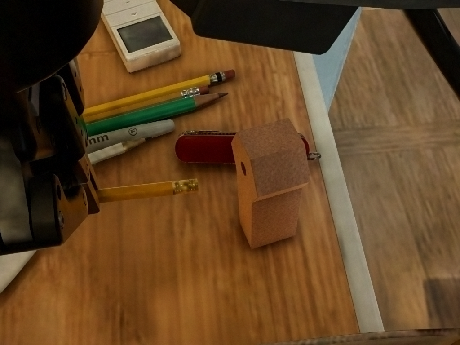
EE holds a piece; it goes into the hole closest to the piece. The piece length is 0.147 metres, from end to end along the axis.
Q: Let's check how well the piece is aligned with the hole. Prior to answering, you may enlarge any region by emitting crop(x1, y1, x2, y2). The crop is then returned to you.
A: crop(140, 110, 270, 240)
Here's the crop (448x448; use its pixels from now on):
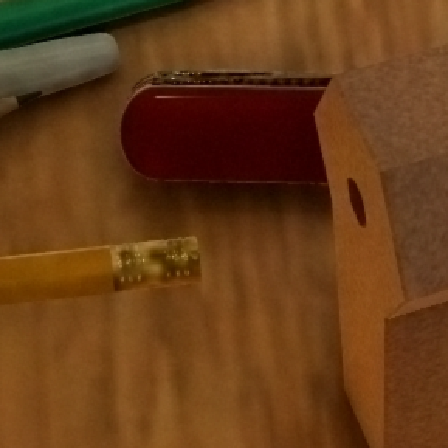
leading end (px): (198, 259)
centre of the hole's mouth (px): (357, 202)
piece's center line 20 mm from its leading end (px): (69, 273)
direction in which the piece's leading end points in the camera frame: [0.99, -0.11, 0.13]

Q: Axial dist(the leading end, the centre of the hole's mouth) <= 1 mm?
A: no
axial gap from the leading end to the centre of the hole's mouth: 25.8 mm
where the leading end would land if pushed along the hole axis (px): (354, 214)
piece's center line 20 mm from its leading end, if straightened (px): (73, 295)

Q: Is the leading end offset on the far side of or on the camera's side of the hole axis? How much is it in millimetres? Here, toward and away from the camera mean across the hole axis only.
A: far side, 4.1 mm

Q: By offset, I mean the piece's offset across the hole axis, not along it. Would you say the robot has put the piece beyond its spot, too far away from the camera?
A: Yes

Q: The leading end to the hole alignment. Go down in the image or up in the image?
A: up

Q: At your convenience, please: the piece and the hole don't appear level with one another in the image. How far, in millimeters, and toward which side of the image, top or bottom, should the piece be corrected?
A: Toward the top, 1.6 mm

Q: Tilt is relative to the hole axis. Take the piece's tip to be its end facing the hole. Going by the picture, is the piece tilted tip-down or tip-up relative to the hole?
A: tip-down
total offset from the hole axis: 4.5 mm
